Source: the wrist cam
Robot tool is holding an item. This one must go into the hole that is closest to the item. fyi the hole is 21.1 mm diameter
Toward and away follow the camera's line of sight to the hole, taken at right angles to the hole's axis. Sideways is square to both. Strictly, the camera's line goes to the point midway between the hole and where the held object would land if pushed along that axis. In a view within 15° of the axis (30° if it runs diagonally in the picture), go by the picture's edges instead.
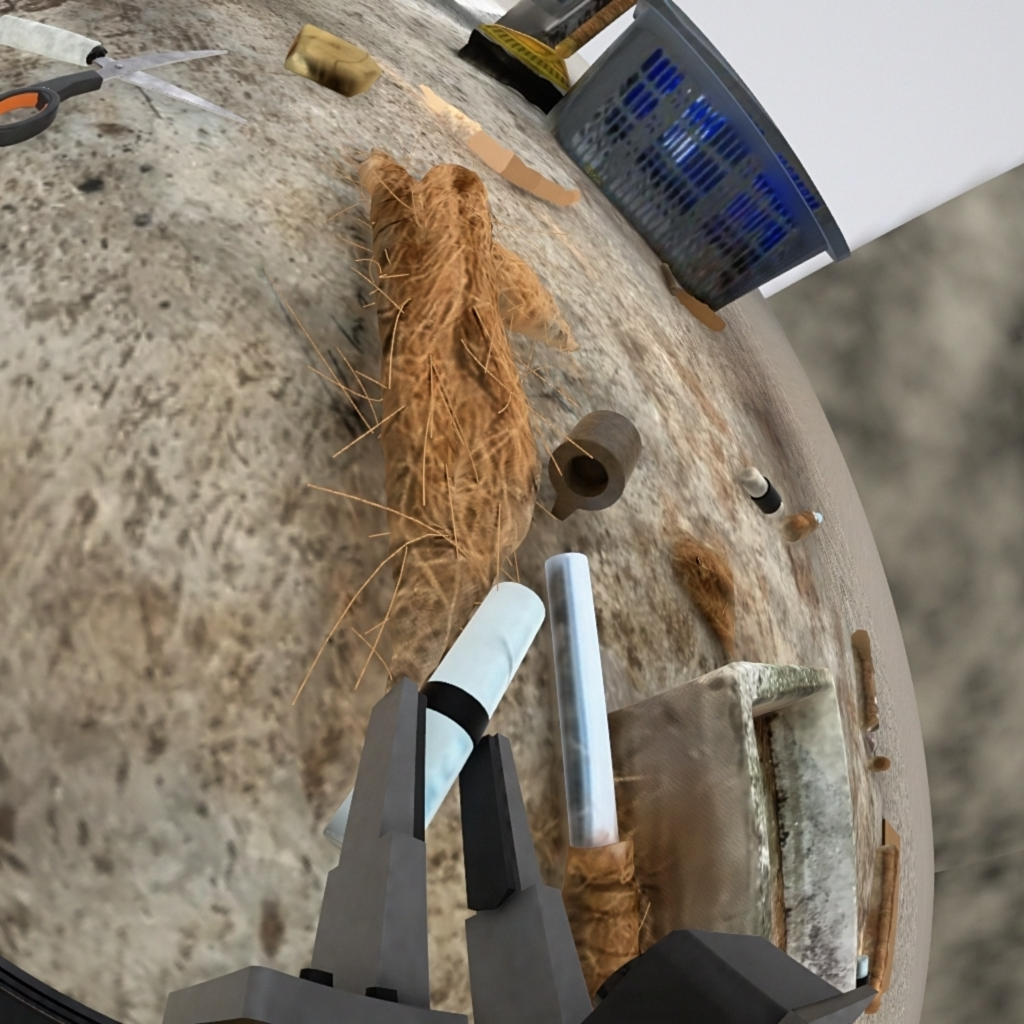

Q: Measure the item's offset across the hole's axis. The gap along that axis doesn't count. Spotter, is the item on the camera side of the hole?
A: Yes
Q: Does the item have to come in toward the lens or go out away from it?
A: out
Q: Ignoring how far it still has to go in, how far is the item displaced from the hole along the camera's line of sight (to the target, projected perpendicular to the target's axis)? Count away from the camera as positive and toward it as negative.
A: -2.3 mm
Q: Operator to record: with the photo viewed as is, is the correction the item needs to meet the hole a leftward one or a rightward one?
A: Leftward
